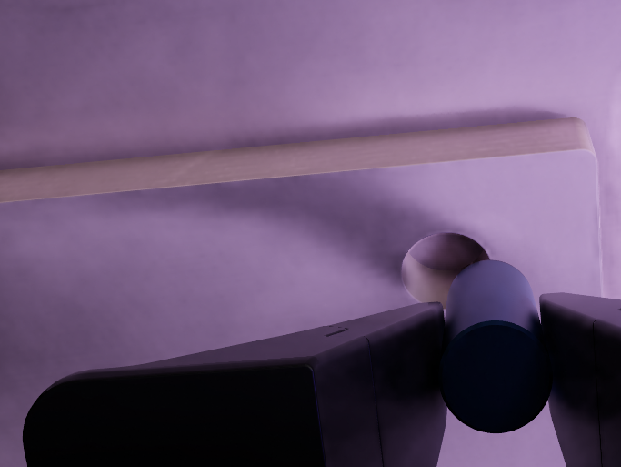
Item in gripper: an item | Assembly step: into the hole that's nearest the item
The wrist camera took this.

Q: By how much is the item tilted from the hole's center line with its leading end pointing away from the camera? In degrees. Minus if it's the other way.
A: +22.8

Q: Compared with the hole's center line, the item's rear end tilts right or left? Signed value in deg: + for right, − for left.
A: -1.0
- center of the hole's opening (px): [446, 271]
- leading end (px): [490, 302]
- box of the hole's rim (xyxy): [402, 233, 490, 308]
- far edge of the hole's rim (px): [449, 309]
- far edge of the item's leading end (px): [492, 345]
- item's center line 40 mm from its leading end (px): [494, 359]
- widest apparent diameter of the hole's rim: 89 px
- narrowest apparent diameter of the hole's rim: 75 px
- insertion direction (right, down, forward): [-0.02, -0.43, 0.90]
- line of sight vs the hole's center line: 33.2°
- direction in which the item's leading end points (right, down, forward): [0.02, -0.04, 1.00]

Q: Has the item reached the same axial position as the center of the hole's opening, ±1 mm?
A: no
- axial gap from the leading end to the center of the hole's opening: 11.7 mm
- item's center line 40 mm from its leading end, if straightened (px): [503, 456]
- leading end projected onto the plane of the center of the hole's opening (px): [487, 267]
